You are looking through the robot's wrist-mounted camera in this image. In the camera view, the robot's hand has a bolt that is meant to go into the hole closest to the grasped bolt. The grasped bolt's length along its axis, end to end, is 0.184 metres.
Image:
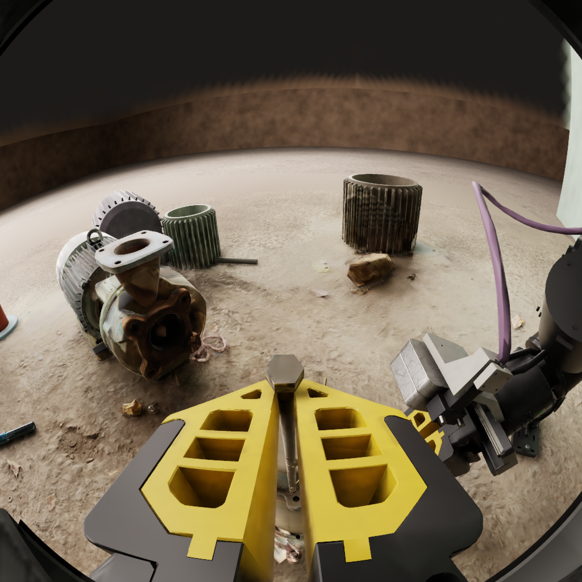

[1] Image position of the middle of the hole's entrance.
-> (296, 499)
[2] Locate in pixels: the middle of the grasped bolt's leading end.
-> (292, 490)
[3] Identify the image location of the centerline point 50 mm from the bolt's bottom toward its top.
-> (291, 477)
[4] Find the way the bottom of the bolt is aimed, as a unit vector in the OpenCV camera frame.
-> [0.02, 0.75, 0.67]
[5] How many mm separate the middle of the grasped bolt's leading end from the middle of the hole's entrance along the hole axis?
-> Unclear at this size: probably 24 to 54 mm. A closer look would settle it.
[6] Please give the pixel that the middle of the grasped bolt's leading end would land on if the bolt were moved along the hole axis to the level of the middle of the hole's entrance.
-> (293, 503)
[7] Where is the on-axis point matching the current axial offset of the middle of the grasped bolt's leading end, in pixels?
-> (295, 485)
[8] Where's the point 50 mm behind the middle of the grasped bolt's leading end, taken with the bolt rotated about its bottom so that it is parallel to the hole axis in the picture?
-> (290, 465)
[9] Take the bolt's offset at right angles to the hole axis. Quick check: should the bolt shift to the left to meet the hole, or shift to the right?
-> It should shift to the right.
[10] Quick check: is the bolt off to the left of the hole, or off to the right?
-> It's off to the left.
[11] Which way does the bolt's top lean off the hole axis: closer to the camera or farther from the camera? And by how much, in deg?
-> Closer, 11°
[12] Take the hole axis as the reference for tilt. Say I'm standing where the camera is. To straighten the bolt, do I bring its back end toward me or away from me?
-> Away
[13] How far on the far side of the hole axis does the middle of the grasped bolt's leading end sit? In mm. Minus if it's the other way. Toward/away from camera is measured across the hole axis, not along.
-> -4
